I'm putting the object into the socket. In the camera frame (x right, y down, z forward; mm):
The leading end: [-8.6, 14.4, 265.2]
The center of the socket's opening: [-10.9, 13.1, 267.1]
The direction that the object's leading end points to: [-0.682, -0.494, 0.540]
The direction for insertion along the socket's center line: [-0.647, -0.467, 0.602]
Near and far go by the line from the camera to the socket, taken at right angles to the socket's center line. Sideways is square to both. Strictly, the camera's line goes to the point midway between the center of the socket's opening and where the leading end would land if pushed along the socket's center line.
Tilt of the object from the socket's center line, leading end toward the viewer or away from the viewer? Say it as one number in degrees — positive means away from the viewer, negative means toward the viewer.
-4
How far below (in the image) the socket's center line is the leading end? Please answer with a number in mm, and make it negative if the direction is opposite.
0
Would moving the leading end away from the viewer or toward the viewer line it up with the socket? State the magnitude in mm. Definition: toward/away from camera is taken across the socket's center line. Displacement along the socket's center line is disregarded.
0 mm
